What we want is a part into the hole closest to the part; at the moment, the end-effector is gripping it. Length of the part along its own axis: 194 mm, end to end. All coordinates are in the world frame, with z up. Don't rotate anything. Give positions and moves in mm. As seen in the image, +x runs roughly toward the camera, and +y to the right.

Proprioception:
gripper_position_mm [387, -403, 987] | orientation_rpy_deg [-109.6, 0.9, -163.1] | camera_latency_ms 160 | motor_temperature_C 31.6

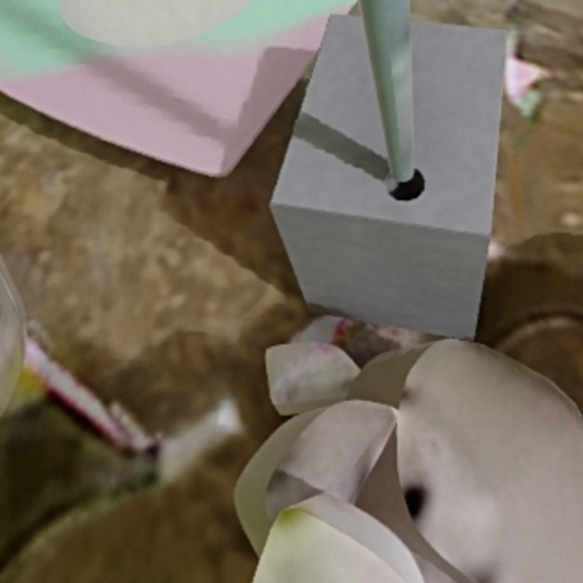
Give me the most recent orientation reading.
[-109.6, 0.9, -163.1]
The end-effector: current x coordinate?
387
